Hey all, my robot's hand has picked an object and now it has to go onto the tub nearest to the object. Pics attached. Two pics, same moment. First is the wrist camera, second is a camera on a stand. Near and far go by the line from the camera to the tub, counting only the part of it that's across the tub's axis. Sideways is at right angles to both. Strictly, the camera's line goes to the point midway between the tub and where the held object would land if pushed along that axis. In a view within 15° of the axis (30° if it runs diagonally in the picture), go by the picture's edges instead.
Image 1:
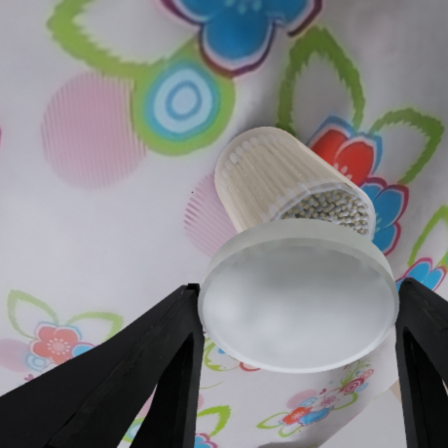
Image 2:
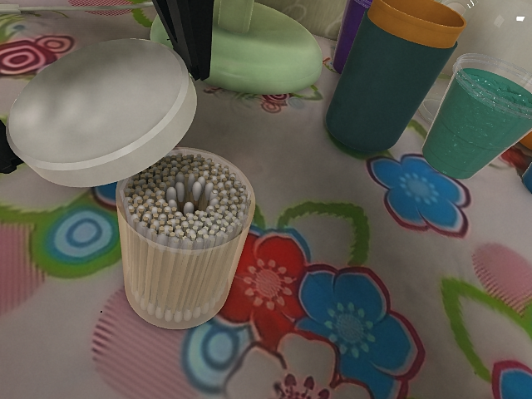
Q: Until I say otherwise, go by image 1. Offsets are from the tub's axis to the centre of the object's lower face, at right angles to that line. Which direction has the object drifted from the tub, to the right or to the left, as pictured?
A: It has drifted to the left.

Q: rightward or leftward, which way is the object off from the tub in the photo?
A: leftward

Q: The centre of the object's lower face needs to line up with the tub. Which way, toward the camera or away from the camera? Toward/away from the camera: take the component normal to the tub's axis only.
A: Away

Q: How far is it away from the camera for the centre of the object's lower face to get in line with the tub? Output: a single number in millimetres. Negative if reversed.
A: 20.1

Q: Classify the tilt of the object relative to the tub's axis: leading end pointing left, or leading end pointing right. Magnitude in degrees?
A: 21 deg right

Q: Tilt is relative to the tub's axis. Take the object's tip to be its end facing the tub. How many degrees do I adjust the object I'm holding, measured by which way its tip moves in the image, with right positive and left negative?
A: -21°
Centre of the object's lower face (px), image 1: (299, 298)
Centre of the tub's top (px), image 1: (321, 244)
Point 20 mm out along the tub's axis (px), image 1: (347, 274)
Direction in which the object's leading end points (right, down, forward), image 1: [0.01, -0.49, 0.87]
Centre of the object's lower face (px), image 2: (111, 115)
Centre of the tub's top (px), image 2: (188, 191)
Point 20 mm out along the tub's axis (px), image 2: (192, 152)
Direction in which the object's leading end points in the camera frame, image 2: [0.14, 0.53, 0.84]
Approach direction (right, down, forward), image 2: [-0.22, 0.67, 0.71]
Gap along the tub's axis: 32.0 mm
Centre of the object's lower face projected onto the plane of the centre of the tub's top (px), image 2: (117, 186)
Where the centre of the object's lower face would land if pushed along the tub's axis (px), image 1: (261, 239)

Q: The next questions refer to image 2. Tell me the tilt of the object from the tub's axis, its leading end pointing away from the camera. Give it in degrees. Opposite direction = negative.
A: 8

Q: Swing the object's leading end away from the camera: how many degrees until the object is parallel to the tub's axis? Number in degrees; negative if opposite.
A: -8
